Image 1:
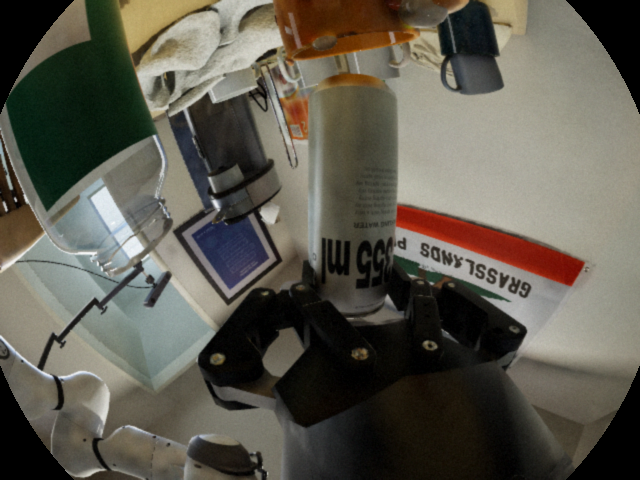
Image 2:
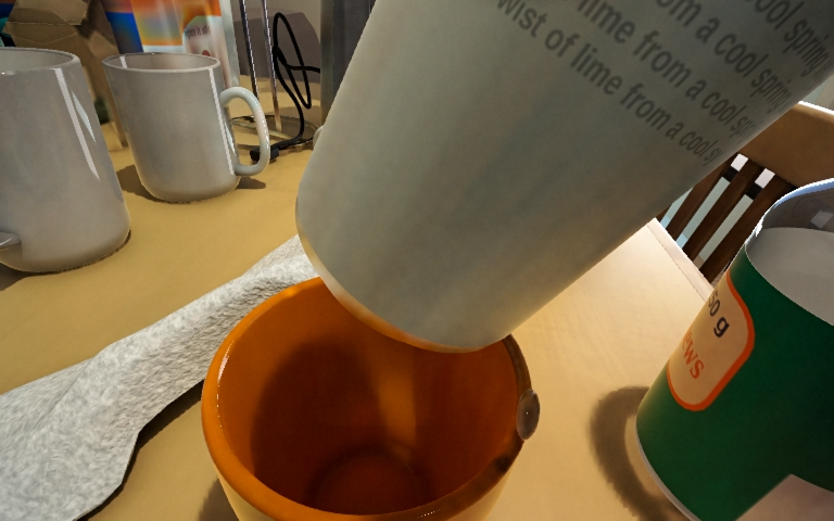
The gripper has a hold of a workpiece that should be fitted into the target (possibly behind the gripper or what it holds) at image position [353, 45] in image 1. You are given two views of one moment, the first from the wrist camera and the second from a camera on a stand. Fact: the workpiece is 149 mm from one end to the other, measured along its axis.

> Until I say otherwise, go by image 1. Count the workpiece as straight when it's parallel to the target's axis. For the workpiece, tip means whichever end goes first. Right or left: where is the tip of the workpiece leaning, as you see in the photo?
right
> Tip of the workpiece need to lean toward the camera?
Yes
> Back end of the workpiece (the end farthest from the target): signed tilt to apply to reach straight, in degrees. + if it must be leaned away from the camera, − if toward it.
25°
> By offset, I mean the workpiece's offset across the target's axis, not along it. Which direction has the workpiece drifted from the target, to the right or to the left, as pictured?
It has drifted to the left.
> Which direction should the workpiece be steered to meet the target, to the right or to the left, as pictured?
It should be steered to the right.
